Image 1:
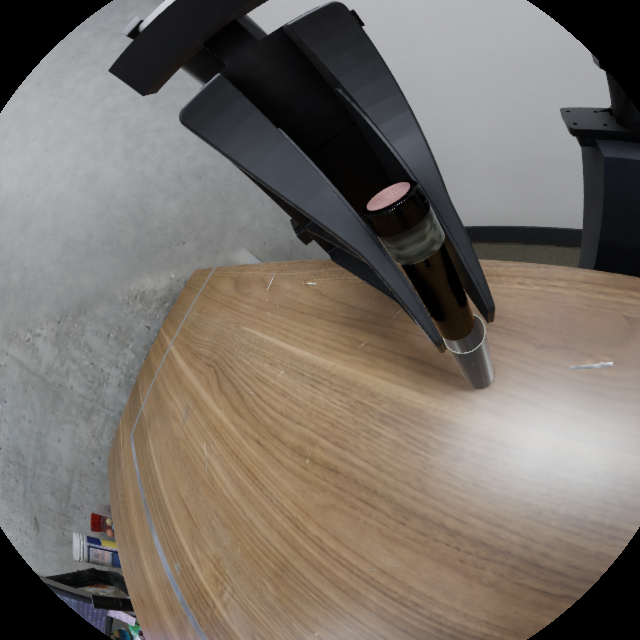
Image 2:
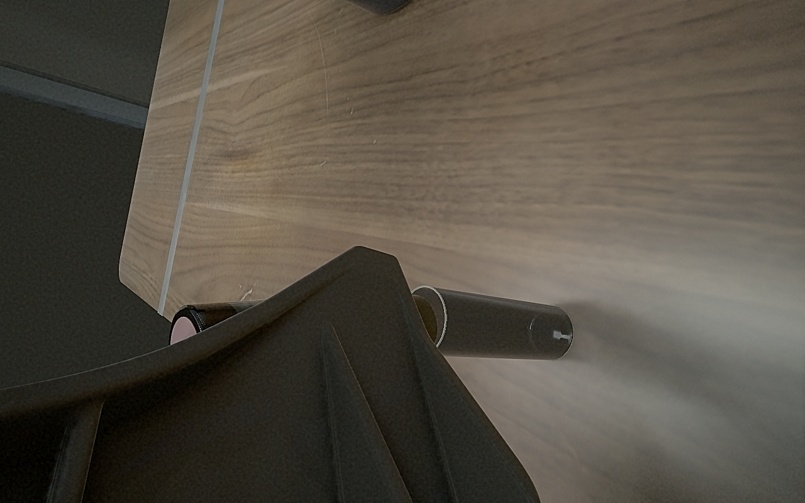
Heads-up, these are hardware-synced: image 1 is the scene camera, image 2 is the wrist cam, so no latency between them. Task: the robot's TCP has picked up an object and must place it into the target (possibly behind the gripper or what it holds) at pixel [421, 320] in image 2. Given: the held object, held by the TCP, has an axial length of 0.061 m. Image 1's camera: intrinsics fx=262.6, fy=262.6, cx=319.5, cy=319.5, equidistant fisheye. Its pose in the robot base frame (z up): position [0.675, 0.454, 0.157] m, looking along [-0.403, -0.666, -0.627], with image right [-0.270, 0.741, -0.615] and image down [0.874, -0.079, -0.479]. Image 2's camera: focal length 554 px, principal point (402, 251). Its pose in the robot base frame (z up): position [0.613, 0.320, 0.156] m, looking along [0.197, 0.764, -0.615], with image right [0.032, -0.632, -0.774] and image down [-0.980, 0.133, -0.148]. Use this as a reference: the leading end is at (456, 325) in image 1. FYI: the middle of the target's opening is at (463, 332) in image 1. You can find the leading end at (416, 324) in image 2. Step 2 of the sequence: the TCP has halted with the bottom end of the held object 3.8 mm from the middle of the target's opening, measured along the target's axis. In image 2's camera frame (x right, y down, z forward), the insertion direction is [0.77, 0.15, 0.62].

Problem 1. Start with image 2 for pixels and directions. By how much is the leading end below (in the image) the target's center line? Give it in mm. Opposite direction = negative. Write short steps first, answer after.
Leading end at (416, 324), target at (421, 320)
Gap along the axis ≈ 3.8 mm
Pushed straight in, it lands at (427, 325)
Its miss has a component of 5.0 px toward the bottom of the picture
Scale that way ≈ 3.77 px/mm
Offset = 5.0 / 3.77 = 1.3 mm
So: 1.3
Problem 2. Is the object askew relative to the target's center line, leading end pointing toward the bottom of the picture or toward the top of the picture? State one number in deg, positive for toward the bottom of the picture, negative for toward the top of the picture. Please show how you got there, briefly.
Leading end at (416, 324)
10 mm back along its center line: (387, 328)
If it were straight, that would be at (386, 322)
The difference has a component of 6.2 px toward the bottom of the picture
At about 4.05 px/mm, that's 6.2 / 4.05 = 1.5 mm
Its back end leans asin(1.5 / 10) = 9° that way, so its leading end points toward the top of the picture
So: -9
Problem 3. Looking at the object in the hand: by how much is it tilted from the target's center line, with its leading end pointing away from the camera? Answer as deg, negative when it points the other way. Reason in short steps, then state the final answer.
If it were straight, the object would be seen about 50° from end-on
It's seen about 46° from end-on
Its back end leans 50 - 46 = 4° nearer to the camera, so its leading end points further from the camera
So: 4
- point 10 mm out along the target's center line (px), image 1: (459, 320)
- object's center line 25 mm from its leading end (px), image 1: (437, 282)
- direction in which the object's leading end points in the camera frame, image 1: [0.61, 0.61, 0.51]
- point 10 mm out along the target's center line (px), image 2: (392, 317)
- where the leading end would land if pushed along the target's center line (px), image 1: (458, 329)
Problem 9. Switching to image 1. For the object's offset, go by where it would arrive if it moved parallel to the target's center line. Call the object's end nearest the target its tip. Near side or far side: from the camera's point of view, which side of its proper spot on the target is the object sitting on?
Far side
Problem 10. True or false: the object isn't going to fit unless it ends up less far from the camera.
True
